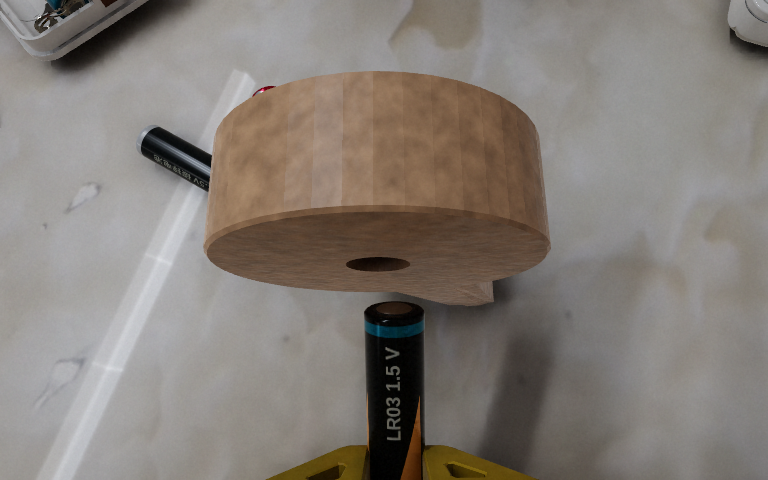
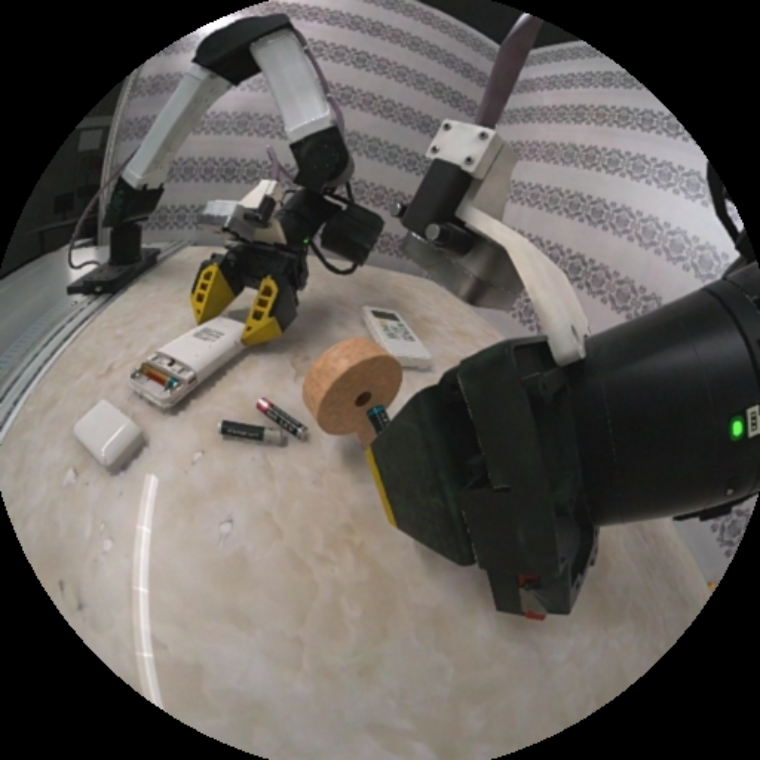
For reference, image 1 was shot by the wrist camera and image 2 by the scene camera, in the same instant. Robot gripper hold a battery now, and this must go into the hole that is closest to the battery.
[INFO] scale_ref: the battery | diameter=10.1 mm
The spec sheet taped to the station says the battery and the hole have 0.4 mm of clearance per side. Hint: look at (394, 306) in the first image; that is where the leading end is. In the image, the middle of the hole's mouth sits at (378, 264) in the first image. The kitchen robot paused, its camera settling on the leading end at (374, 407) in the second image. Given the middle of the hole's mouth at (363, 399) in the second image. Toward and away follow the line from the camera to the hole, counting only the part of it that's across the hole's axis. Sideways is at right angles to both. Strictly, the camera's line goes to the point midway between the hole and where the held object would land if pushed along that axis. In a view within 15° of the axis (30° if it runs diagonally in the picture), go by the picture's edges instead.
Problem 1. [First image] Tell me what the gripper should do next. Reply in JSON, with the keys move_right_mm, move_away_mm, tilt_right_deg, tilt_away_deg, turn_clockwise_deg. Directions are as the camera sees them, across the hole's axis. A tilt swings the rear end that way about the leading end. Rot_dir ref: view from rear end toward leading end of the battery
{"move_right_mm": -2.6, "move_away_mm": -1.0, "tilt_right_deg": 0, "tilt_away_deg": -26, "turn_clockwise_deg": 0}
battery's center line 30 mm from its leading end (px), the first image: (396, 470)
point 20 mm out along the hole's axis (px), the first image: (378, 389)
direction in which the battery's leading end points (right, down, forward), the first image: [-0.02, -0.99, -0.17]
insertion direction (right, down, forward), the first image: [-0.01, -0.96, 0.27]
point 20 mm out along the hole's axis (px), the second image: (385, 424)
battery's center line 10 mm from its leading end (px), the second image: (381, 424)
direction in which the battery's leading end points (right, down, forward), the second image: [-0.41, -0.87, 0.26]
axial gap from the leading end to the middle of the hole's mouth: 7 mm
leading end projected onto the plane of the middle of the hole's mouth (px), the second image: (366, 399)
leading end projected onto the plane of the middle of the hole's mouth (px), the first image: (393, 265)
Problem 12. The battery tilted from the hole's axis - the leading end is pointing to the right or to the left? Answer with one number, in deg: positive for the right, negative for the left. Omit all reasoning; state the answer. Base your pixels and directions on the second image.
17
